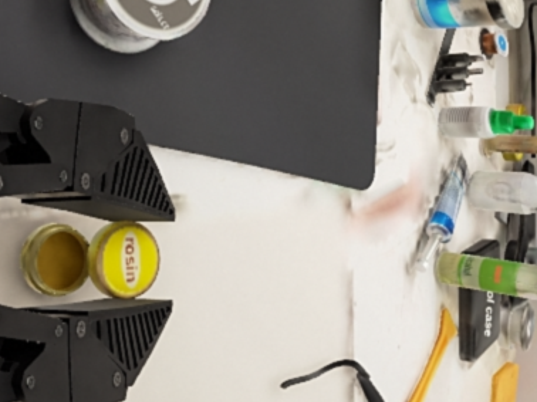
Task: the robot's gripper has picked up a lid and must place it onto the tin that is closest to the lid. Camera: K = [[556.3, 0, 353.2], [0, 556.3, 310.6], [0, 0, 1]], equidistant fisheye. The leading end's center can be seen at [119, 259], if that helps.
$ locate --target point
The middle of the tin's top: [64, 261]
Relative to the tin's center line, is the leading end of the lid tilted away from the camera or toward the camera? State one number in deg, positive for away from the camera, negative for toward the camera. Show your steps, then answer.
If it were straight, the lid would be seen about 30° from end-on
It's seen about 32° from end-on
Its rear end leans 32 - 30 = 2° away from the camera, so its leading end points toward the camera
Answer: -2

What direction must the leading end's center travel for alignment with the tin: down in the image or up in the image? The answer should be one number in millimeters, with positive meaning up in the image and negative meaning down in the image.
-4.0

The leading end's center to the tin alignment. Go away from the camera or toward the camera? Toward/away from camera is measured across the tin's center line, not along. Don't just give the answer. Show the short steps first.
Leading end at [119, 259], tin at [64, 261]
Gap along the axis ≈ 19.4 mm
Pushed straight on, it lands at [97, 256]
Its miss has a component of 32.1 px away from the camera
Scale that way ≈ 2.11 px/mm
Offset = 32.1 / 2.11 = 15.2 mm
Answer: Toward

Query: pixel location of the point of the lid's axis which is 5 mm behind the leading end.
[126, 259]

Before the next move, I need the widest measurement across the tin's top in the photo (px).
67 px

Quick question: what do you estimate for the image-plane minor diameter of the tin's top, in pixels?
58 px

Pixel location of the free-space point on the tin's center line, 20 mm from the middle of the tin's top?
[85, 265]

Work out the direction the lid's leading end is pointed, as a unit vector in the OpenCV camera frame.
[-0.83, -0.07, 0.56]

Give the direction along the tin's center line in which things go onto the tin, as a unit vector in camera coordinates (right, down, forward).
[-0.80, -0.14, 0.58]
